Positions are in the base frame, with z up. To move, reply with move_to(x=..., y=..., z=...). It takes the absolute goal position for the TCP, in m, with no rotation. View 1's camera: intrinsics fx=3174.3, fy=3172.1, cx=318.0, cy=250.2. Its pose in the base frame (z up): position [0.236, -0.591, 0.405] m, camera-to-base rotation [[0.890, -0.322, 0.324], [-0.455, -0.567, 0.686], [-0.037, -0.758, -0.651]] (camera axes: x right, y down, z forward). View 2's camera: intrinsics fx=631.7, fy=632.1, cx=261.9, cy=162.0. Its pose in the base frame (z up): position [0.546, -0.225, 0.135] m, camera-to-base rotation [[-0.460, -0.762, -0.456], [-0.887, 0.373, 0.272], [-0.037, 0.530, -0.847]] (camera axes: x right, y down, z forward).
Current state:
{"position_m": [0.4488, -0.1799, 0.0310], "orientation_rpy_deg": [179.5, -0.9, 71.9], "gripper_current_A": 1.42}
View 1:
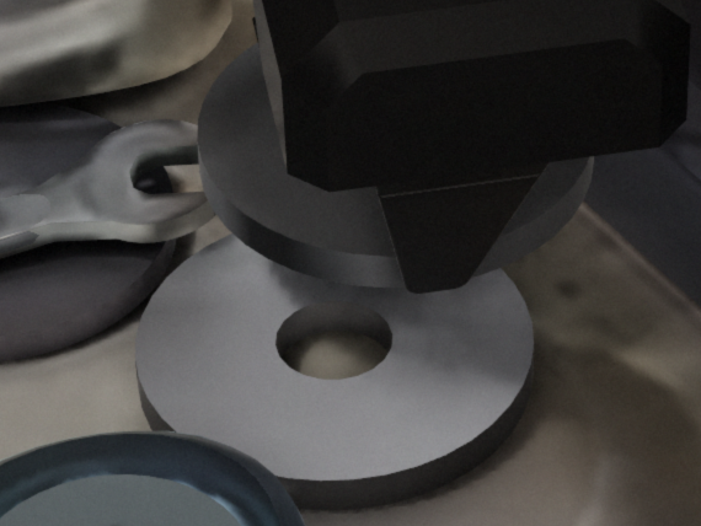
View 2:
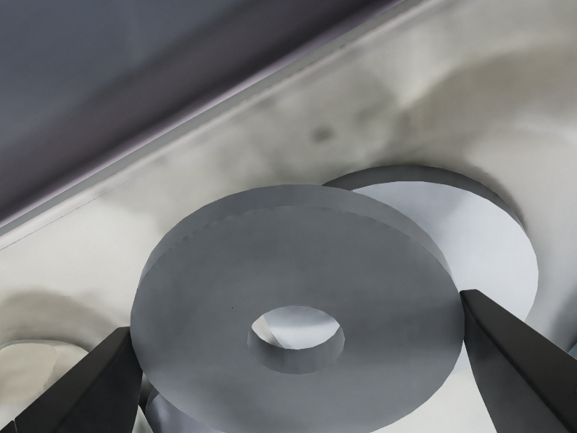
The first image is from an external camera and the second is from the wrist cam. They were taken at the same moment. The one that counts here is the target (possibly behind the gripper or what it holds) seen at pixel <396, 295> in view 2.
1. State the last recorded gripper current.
1.42 A

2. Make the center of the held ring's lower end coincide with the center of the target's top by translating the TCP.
move_to(x=0.4250, y=-0.1989, z=0.0100)

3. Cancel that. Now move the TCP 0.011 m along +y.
move_to(x=0.4488, y=-0.1689, z=0.0310)
